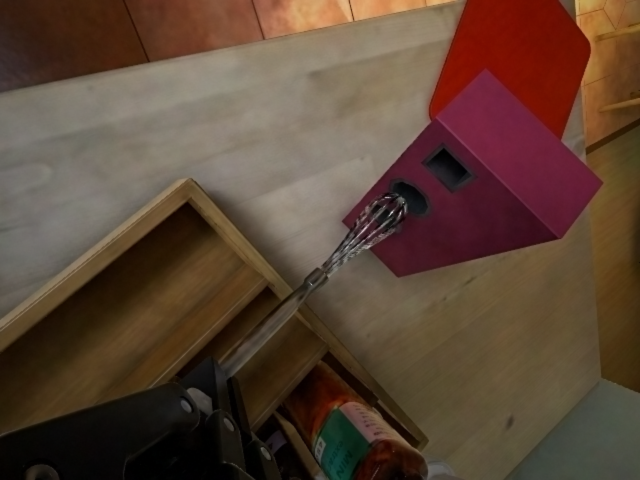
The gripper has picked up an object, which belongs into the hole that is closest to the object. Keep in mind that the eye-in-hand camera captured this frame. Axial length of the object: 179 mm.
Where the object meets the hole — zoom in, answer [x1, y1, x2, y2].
[310, 140, 500, 330]
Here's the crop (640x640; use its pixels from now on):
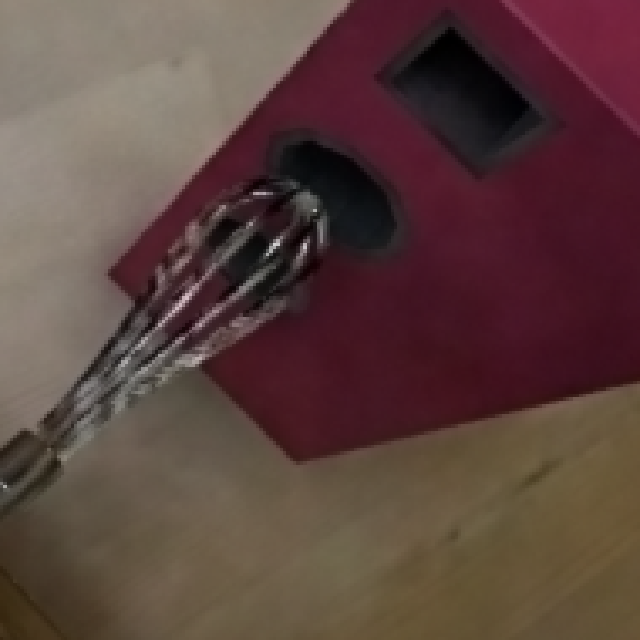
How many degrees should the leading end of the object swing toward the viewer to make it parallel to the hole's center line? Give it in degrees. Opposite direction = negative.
-1
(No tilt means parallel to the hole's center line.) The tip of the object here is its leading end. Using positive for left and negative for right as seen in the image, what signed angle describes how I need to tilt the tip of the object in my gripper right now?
2°
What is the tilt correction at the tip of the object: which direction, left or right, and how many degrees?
Left, 2°
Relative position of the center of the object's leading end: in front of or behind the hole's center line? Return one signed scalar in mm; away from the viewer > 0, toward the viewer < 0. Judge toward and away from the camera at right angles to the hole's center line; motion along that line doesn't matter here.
-2
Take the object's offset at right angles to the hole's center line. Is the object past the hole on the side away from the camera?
No
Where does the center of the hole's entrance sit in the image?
[335, 197]
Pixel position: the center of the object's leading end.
[308, 196]
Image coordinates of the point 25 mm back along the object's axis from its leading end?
[194, 307]
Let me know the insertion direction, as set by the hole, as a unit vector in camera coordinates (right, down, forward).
[0.69, -0.68, 0.26]
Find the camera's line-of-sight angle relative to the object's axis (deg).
62°
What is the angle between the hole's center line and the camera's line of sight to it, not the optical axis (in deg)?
60°
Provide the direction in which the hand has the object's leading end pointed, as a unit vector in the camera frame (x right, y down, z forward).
[0.71, -0.66, 0.24]
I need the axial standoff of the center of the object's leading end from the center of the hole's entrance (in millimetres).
4 mm
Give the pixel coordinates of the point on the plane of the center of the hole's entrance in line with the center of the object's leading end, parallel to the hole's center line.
[325, 179]
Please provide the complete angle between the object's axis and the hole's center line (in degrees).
2°
